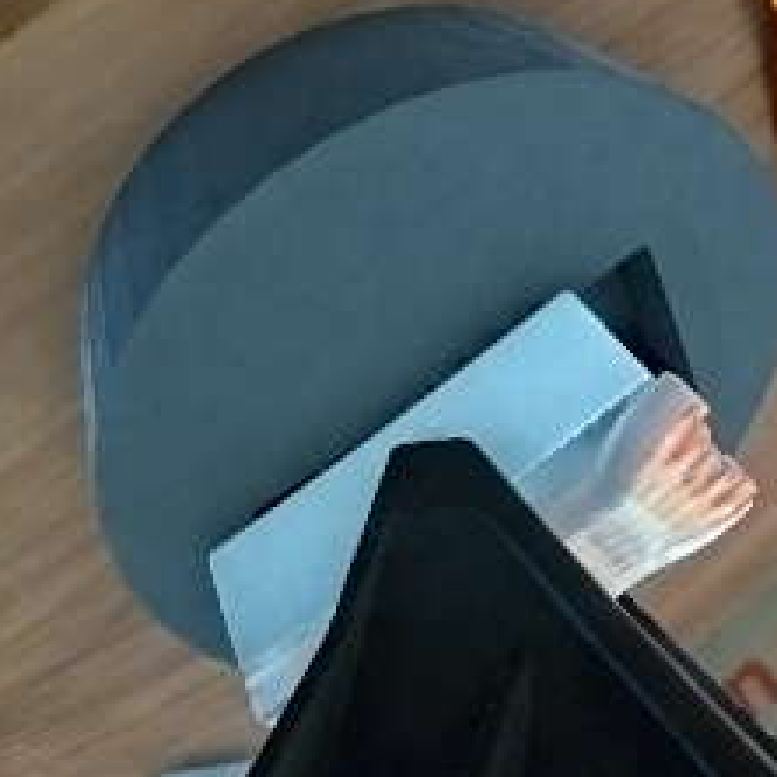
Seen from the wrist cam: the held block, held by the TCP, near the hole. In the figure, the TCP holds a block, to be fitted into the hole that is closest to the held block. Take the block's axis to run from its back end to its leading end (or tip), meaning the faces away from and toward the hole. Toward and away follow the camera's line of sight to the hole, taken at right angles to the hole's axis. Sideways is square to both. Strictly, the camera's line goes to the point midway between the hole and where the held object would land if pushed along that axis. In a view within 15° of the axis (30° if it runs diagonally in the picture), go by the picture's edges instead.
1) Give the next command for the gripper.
Twist the block 5° clockwise, as seen from its back end. Shift the block 10.9 mm right and 5.0 mm away from the camera. Then slide it straight in.

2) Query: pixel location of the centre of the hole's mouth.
(502, 455)

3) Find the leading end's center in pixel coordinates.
(439, 482)

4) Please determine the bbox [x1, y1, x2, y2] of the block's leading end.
[203, 284, 643, 629]

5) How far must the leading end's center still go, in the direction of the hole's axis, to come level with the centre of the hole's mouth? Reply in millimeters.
1.8 mm

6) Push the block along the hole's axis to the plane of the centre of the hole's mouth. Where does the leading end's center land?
(435, 475)
